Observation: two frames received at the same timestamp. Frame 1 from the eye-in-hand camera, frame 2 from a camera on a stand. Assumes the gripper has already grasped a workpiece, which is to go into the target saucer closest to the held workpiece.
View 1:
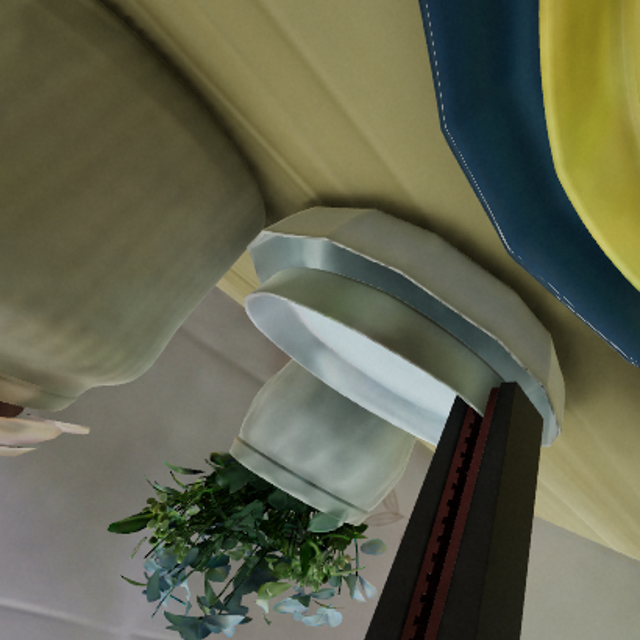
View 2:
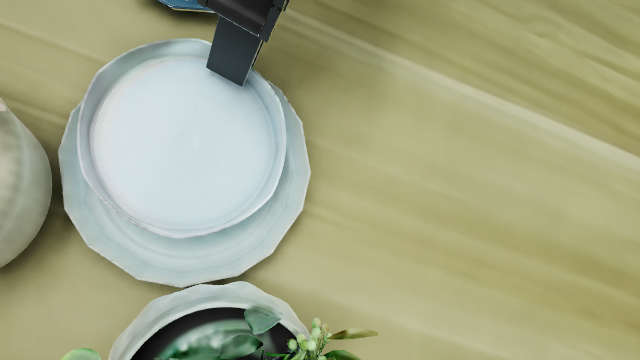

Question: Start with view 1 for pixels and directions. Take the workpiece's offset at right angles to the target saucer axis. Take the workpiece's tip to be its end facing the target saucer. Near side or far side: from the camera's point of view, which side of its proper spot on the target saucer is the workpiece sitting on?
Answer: Near side
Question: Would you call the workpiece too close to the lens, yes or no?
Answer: Yes
